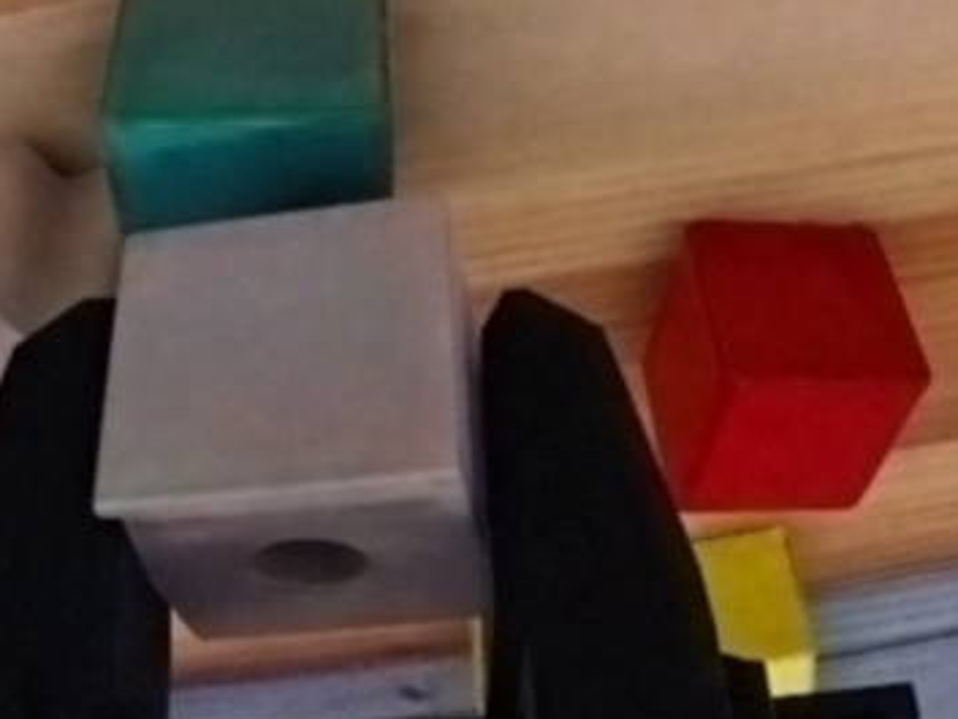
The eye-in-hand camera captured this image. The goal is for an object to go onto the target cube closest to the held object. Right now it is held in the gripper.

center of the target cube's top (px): (251, 226)
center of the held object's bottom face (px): (315, 301)
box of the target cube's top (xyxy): [92, 112, 392, 324]
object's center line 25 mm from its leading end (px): (312, 531)
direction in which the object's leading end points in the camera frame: [-0.05, -0.80, 0.60]
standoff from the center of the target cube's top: 9.6 mm
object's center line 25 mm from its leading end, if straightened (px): (314, 515)
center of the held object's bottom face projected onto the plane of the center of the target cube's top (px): (315, 232)

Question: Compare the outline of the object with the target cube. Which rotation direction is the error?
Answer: Counterclockwise

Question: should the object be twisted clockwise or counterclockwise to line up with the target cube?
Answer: clockwise

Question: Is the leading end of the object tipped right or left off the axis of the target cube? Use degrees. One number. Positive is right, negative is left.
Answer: 0

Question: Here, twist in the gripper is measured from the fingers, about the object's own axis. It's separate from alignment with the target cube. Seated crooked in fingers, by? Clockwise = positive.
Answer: -9°

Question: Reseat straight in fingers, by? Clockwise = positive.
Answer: +9°

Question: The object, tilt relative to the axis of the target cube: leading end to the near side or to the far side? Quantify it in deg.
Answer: near side, 6 deg
